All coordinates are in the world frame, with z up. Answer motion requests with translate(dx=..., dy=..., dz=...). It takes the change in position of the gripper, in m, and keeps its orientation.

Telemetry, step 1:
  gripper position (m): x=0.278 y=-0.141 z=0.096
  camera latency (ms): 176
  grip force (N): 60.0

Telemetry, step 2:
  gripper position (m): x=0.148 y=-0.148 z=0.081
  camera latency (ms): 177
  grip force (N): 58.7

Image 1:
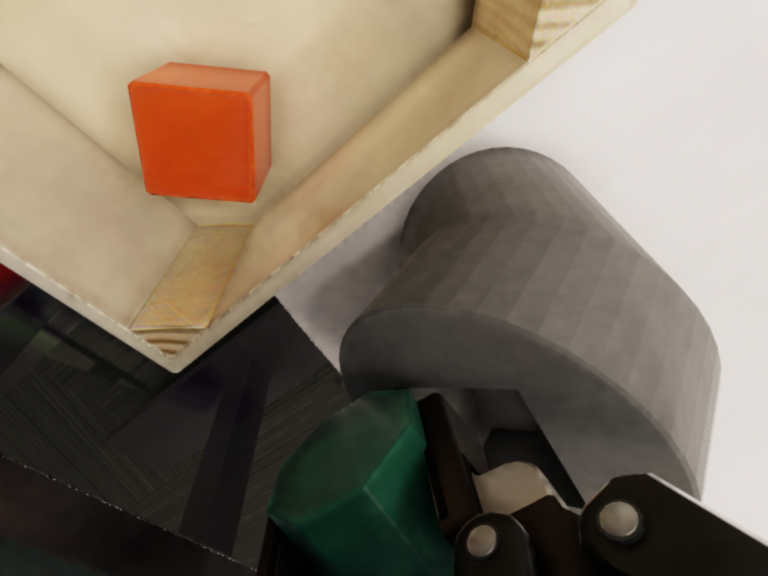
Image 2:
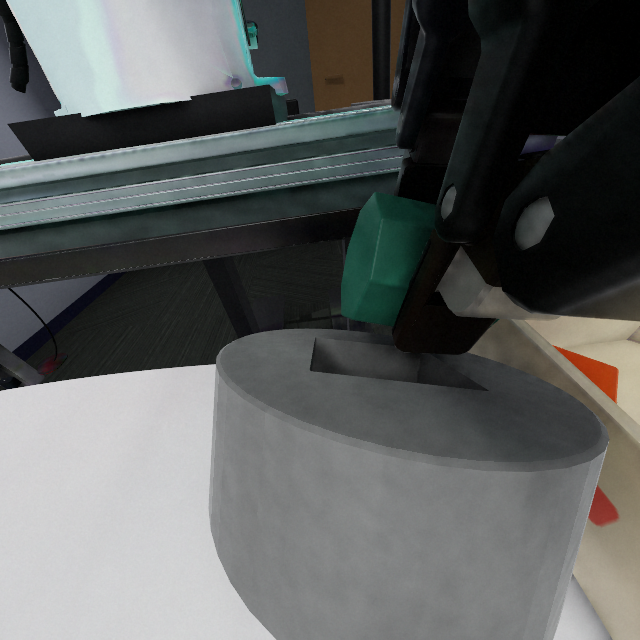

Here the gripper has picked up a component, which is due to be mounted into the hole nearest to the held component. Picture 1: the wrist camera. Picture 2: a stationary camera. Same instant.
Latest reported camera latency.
177 ms

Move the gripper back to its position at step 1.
translate(dx=0.130, dy=0.007, dz=0.015)
